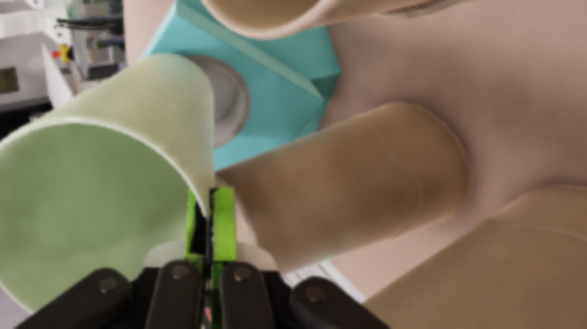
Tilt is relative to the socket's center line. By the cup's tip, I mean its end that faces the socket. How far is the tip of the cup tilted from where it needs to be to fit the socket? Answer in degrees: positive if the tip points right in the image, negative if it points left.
+8°

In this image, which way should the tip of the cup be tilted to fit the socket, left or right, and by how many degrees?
Left, 8 degrees

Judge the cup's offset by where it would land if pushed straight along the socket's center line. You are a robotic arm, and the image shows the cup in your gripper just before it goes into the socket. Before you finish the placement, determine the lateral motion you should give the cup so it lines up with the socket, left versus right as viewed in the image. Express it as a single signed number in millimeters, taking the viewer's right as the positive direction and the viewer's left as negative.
+21 mm

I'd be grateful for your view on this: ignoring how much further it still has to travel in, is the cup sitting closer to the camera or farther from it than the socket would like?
closer

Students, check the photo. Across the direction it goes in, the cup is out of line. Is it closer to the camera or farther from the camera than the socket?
Closer

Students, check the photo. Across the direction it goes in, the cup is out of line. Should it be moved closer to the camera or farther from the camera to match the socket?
Farther

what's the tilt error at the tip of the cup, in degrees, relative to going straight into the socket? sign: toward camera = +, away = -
-8°

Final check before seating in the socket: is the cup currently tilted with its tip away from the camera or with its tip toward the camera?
It is tilted with its tip 8° away from the camera.

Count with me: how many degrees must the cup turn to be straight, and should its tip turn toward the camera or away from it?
8 degrees, toward the camera.
